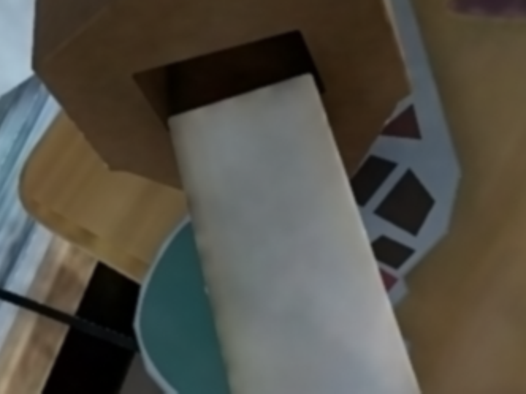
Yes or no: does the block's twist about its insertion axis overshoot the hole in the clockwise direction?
Yes

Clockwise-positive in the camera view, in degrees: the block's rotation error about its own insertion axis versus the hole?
5.9°

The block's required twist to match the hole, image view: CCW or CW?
CCW

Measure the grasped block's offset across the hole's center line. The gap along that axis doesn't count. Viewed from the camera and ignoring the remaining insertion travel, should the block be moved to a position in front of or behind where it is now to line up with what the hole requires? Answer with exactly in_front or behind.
in_front

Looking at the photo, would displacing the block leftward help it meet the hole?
Yes

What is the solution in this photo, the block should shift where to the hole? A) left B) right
A

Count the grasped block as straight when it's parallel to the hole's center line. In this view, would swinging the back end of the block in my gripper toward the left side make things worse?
No

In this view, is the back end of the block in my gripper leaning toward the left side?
No

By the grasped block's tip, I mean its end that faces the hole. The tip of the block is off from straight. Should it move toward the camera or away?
away

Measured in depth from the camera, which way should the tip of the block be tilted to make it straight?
Away from the camera
